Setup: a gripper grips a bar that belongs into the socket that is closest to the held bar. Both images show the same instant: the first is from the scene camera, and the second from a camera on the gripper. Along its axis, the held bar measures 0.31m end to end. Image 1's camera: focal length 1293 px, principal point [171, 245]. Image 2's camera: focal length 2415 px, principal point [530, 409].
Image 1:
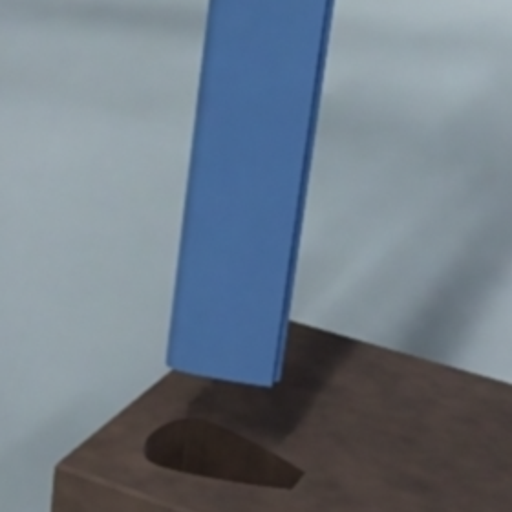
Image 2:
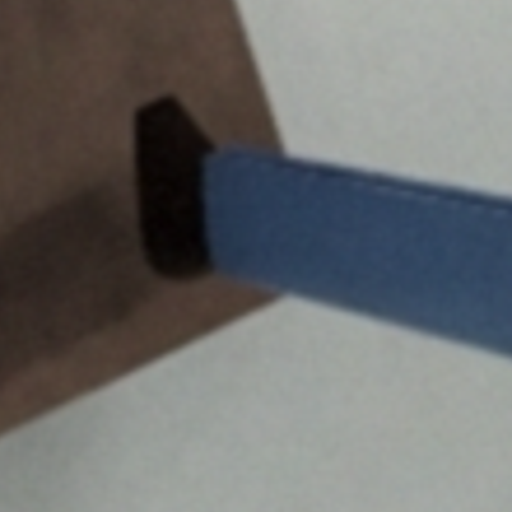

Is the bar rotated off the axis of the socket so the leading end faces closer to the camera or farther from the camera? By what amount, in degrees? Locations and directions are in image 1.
closer, 7 deg

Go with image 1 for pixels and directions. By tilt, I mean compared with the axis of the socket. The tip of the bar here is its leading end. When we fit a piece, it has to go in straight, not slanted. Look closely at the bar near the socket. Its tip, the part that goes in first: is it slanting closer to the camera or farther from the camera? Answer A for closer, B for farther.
A
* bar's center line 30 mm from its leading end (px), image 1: [257, 99]
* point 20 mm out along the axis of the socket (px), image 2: [296, 191]
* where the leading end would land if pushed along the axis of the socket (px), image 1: [211, 447]
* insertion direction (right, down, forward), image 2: [-0.62, -0.08, 0.78]
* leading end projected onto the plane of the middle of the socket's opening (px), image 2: [182, 211]
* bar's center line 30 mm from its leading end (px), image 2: [395, 250]

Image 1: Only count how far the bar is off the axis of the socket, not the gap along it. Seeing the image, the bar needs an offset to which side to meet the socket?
The right
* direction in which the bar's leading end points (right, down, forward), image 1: [-0.12, 0.97, 0.23]

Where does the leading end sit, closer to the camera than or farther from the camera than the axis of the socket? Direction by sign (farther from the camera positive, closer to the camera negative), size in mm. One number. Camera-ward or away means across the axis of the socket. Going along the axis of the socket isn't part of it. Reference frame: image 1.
1.6

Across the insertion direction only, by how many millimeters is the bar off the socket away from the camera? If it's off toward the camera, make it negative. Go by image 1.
+1.6 mm
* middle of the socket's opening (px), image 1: [223, 456]
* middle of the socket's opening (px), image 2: [183, 188]
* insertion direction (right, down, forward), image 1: [-0.11, 0.93, 0.35]
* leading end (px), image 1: [221, 369]
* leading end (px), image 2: [235, 213]

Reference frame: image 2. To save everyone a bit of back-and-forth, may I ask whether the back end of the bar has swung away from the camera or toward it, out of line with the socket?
Toward

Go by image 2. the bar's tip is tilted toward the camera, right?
no
